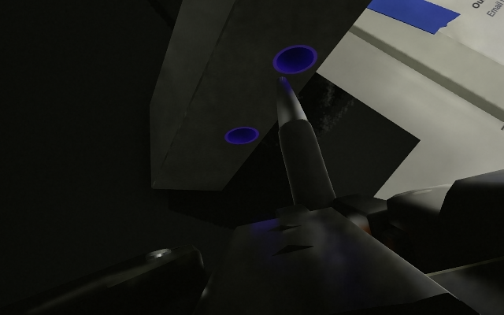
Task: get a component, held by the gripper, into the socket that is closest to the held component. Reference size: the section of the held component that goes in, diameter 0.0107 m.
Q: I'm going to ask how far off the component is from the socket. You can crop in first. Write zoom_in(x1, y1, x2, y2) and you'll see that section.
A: zoom_in(180, 10, 380, 210)
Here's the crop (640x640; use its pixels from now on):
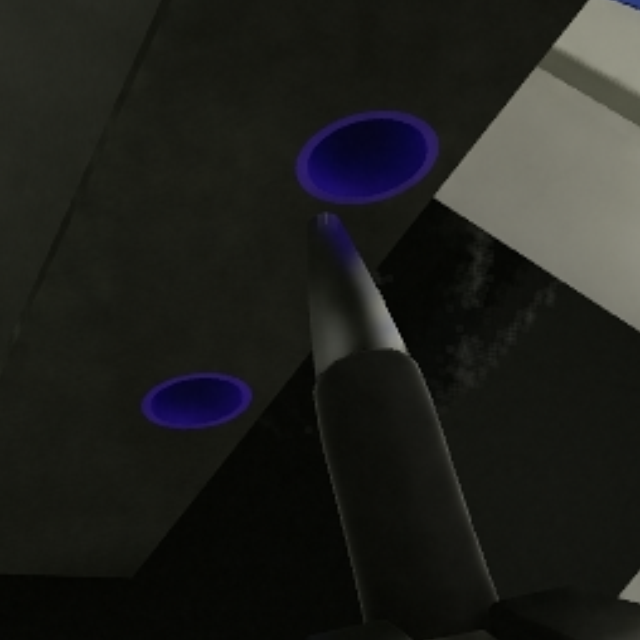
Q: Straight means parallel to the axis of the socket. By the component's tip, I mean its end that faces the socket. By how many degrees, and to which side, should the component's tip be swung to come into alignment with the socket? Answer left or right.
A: 4 degrees, right
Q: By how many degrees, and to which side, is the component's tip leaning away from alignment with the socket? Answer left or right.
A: 4 degrees, left
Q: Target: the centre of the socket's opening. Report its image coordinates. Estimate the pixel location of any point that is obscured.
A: (367, 159)
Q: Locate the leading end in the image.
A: (322, 224)
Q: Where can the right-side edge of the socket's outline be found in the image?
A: (427, 146)
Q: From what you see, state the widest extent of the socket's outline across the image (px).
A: 123 px
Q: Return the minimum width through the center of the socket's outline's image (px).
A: 75 px
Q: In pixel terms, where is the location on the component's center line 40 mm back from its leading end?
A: (421, 578)
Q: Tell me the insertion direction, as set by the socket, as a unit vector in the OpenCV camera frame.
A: [-0.12, -0.89, 0.44]
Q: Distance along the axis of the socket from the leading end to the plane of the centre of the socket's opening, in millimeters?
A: 6.6 mm
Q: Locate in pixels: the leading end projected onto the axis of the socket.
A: (378, 212)
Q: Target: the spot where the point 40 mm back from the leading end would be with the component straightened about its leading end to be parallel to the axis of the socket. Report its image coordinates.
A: (392, 598)
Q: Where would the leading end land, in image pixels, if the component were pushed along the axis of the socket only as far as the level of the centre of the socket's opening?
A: (313, 171)
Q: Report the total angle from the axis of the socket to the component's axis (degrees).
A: 6°
